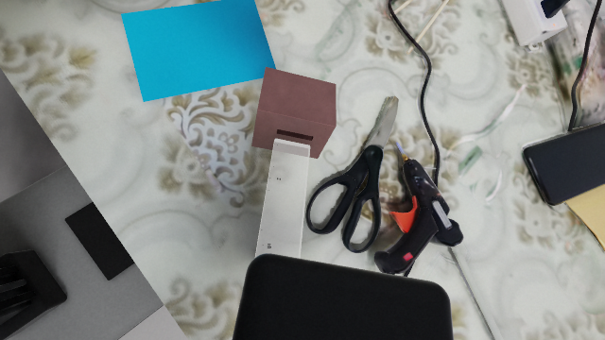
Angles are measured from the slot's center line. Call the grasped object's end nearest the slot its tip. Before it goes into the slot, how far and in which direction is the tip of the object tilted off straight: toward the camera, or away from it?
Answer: 3° toward the camera

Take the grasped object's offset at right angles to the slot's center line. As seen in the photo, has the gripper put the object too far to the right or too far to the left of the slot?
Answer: It has put it too far to the left.

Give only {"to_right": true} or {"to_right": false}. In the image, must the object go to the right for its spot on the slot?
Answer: {"to_right": true}

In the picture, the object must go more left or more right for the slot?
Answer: More right
